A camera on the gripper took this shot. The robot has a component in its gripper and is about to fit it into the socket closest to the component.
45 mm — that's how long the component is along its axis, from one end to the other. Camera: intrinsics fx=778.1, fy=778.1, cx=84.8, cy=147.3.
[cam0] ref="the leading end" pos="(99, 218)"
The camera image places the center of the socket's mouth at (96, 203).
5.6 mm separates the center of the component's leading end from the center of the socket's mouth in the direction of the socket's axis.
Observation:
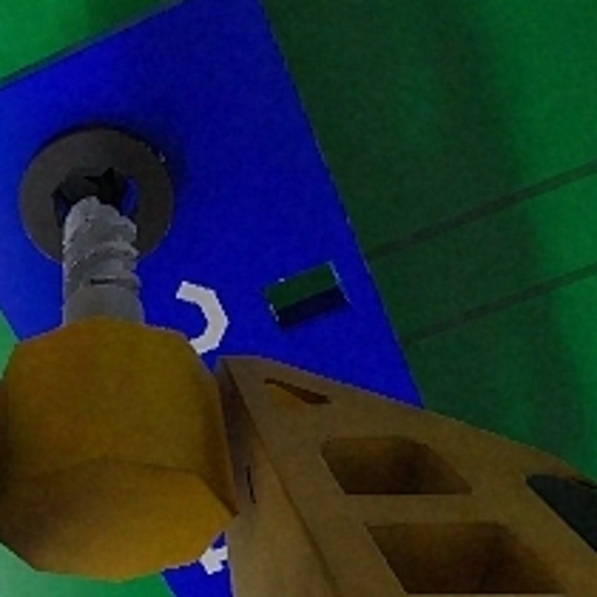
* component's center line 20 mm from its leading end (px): (102, 327)
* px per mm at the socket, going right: 6.6
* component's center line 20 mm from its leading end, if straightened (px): (102, 290)
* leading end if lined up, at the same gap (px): (97, 220)
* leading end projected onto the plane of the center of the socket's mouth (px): (98, 201)
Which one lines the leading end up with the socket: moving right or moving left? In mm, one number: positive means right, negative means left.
0
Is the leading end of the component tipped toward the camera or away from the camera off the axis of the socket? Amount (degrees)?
toward, 17.1°
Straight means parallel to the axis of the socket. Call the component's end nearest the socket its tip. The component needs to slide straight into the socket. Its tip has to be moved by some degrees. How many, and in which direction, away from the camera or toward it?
17.1 degrees, away from the camera.
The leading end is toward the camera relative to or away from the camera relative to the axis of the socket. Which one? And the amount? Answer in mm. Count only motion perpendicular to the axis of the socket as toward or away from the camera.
0 mm
